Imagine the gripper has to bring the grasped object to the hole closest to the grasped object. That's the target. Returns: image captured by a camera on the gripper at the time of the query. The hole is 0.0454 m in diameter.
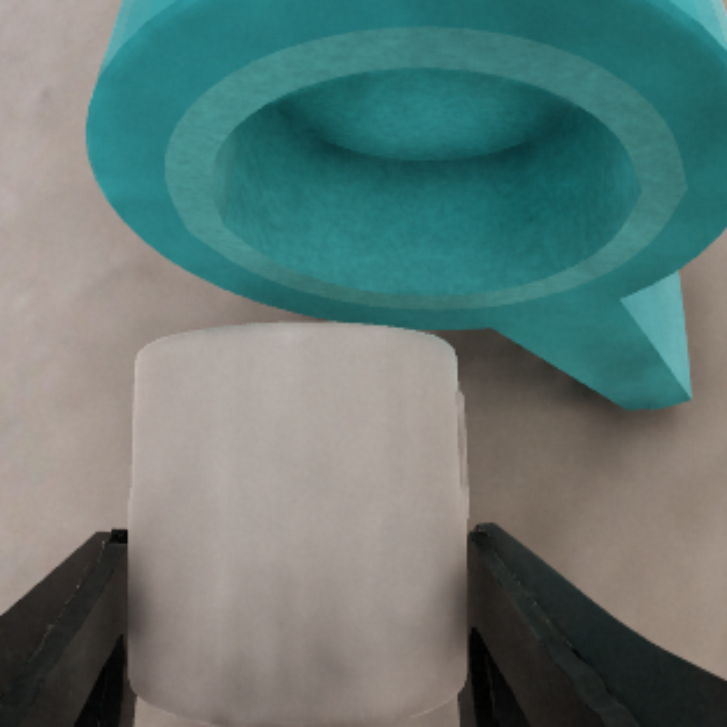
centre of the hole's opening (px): (423, 209)
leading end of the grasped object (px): (295, 356)
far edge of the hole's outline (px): (404, 295)
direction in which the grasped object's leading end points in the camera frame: [0.00, -0.95, 0.32]
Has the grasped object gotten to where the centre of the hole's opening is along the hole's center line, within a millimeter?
no
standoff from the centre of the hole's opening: 9.4 mm
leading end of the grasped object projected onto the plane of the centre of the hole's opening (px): (302, 291)
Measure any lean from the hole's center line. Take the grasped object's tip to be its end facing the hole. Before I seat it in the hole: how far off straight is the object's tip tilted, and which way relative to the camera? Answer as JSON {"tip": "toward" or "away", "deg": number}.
{"tip": "toward", "deg": 8}
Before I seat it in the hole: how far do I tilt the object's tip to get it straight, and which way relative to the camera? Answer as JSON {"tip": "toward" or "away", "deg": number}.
{"tip": "away", "deg": 8}
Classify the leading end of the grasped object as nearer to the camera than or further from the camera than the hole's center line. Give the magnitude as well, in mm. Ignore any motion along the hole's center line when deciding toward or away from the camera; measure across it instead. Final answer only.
further, 23.8 mm
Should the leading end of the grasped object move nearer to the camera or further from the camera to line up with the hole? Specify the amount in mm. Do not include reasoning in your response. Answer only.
nearer, 23.8 mm
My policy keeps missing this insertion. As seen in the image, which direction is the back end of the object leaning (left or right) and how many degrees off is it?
Right, 6 degrees
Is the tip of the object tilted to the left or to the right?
The tip is tilted to the left.
